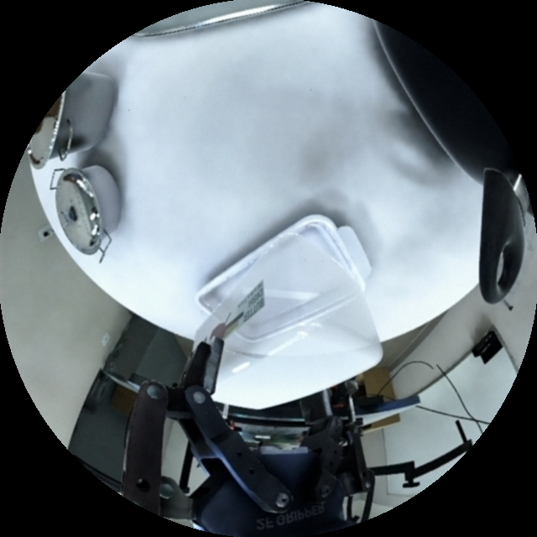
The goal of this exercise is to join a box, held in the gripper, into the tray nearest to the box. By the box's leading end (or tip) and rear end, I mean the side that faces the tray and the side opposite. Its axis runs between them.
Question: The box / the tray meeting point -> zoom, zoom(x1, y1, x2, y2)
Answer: zoom(90, 190, 410, 510)
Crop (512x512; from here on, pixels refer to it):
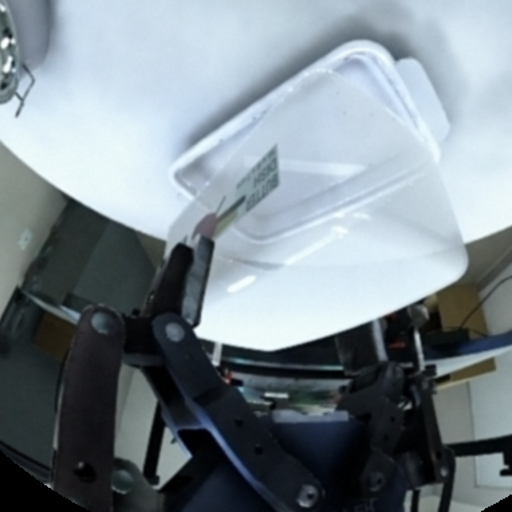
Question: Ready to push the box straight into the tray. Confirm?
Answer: No. Swing the box's rear end 4 degrees left, pivoting on its leading end. Twist it 14 degrees clockwise, as seen from its rear end. Move the box 4 mm right and 1 mm to the near side. Then slide it straight in.
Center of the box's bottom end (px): (287, 206)
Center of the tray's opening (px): (297, 173)
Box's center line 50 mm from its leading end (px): (289, 293)
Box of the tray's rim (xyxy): [166, 42, 439, 244]
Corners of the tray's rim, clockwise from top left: (166, 176), (370, 42), (439, 163), (255, 244)
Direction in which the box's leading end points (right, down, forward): [-0.01, -0.58, 0.81]
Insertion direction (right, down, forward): [0.07, -0.57, 0.82]
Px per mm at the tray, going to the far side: 1.2
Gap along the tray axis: 25 mm
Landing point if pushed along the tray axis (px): (290, 174)
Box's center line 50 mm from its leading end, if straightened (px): (280, 292)
